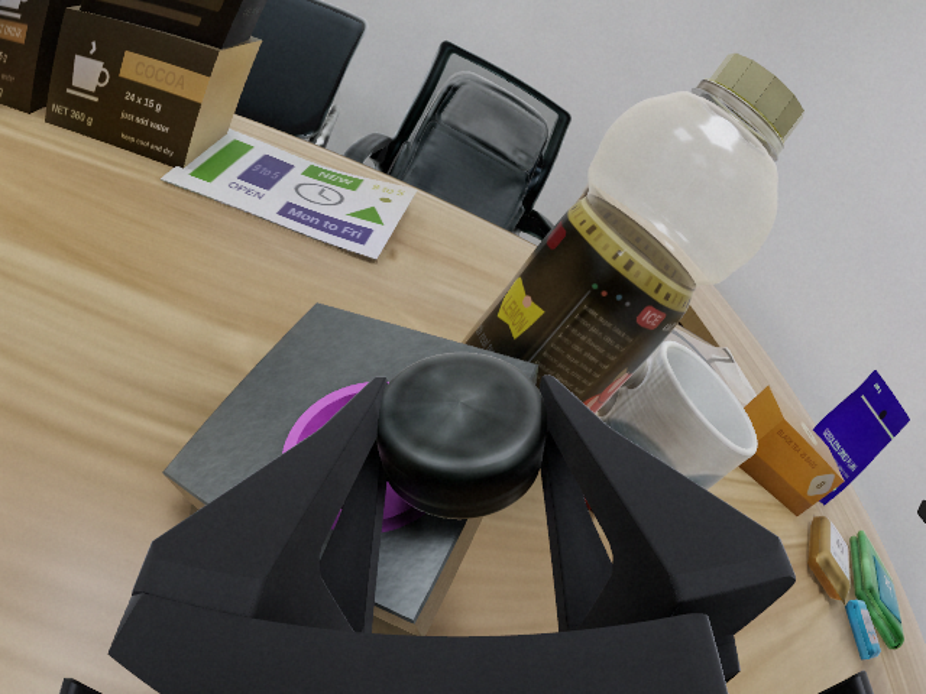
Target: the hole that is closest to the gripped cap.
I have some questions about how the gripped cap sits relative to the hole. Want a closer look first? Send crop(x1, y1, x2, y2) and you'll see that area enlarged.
crop(230, 154, 770, 694)
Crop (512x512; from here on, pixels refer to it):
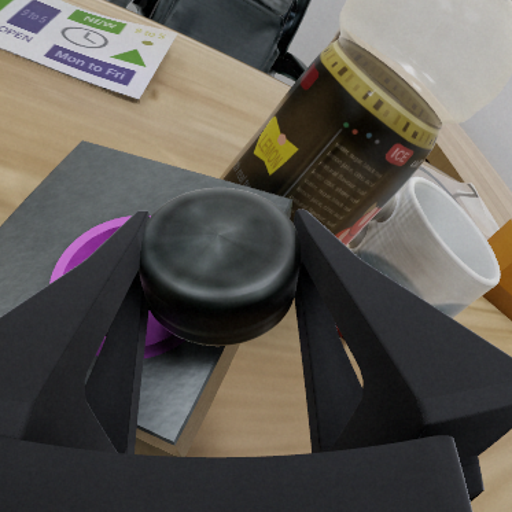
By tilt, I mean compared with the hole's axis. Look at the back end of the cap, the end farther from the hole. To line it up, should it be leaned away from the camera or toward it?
Toward it
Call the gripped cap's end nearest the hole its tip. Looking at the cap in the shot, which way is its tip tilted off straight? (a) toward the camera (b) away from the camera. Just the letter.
a
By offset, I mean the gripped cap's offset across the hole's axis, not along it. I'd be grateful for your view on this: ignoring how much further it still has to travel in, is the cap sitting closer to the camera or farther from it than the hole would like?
closer
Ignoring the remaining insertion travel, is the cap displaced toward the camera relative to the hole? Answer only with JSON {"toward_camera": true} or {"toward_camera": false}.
{"toward_camera": true}
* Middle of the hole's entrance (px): (131, 280)
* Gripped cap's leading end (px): (219, 280)
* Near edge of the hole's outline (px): (140, 347)
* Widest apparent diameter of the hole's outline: 148 px
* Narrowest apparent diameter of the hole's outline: 122 px
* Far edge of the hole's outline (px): (124, 225)
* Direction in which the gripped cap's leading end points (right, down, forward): [0.01, 0.78, 0.63]
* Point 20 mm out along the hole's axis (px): (117, 240)
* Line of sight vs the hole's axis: 35 deg
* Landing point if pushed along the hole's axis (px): (220, 300)
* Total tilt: 5 deg
